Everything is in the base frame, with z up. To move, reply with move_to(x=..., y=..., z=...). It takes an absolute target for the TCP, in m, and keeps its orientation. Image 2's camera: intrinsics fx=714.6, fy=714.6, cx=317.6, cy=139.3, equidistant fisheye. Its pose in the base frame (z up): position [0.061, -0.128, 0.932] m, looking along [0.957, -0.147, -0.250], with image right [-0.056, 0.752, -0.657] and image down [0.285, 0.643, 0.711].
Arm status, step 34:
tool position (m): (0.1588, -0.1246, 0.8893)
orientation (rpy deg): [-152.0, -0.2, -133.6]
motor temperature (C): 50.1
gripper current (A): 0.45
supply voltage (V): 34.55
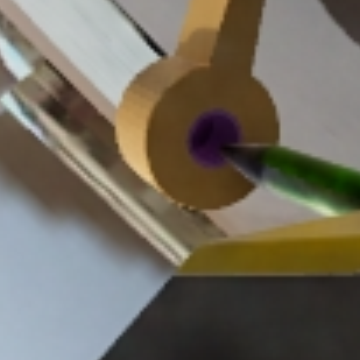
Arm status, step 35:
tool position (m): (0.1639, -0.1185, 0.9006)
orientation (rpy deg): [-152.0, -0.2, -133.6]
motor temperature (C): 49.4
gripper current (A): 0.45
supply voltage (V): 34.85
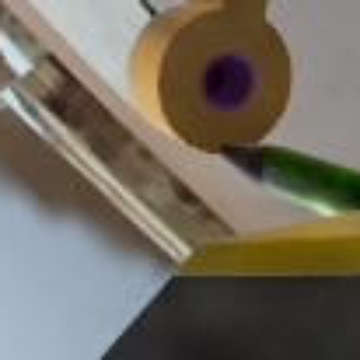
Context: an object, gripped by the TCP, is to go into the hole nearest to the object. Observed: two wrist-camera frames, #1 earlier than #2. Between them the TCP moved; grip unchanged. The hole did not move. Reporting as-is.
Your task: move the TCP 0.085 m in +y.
move_to(x=0.1639, y=-0.0335, z=0.9006)
